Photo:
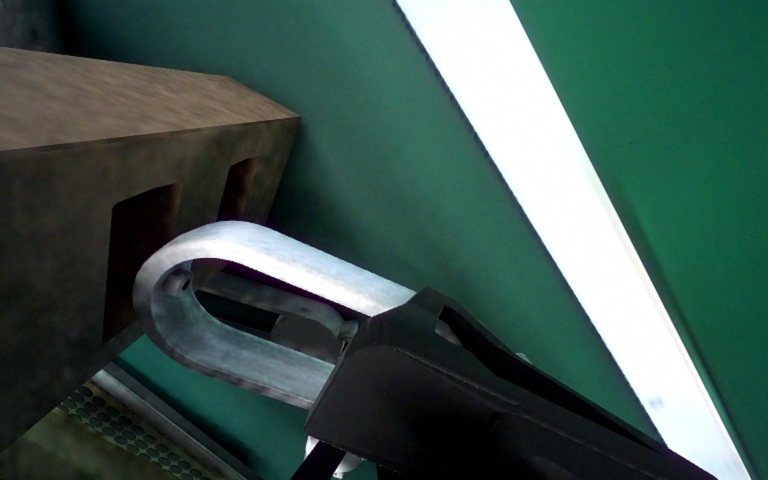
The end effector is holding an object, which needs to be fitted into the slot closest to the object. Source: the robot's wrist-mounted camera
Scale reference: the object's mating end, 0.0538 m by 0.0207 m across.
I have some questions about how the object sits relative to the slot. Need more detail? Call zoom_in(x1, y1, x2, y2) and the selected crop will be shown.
zoom_in(30, 130, 380, 480)
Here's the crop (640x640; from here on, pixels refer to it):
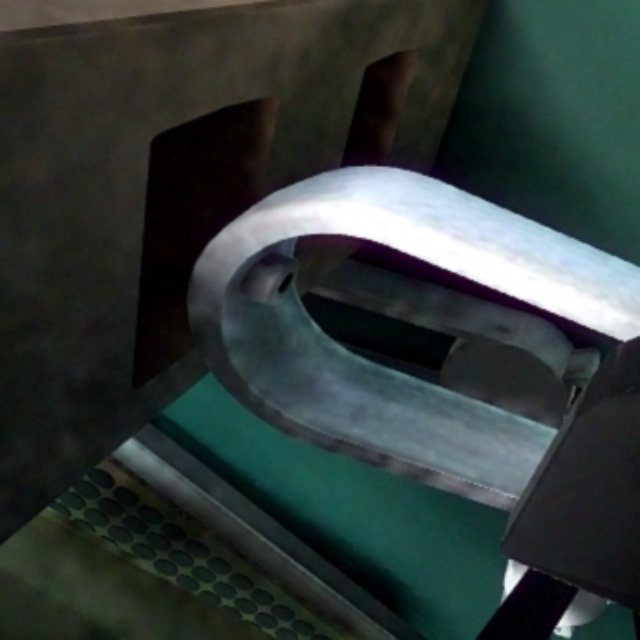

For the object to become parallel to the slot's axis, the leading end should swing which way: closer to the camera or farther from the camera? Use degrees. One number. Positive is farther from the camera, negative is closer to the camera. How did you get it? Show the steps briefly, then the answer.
If it were straight, the object would be seen about 64° from end-on
It's seen about 68° from end-on
Its rear end leans 68 - 64 = 4° farther from the camera, so its leading end points closer to the camera
Final answer: 4

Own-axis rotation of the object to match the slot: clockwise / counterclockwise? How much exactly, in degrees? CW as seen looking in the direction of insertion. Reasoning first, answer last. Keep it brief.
Across its leading end, its midline runs from (214, 290) to (233, 214)
Matched to the slot, that would run from (217, 287) to (229, 216)
So it's rolled about 6° clockwise
Final answer: Counterclockwise, 6°

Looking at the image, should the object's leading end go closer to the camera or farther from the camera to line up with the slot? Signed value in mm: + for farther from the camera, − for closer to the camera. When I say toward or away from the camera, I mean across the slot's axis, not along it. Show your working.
Leading end at (223, 253), slot at (205, 244)
Gap along the axis ≈ 4.4 mm
Pushed straight in, it lands at (199, 242)
Its miss has a component of 5.7 px closer to the camera
Scale that way ≈ 3.03 px/mm
Offset = 5.7 / 3.03 = 1.9 mm
Final answer: 1.9

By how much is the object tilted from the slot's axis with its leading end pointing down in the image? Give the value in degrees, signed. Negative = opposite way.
4

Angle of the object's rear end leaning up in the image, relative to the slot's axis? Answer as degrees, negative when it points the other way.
4
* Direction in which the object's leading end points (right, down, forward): [-0.89, -0.41, -0.18]
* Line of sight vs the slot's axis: 63°
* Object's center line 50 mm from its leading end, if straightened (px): (477, 371)
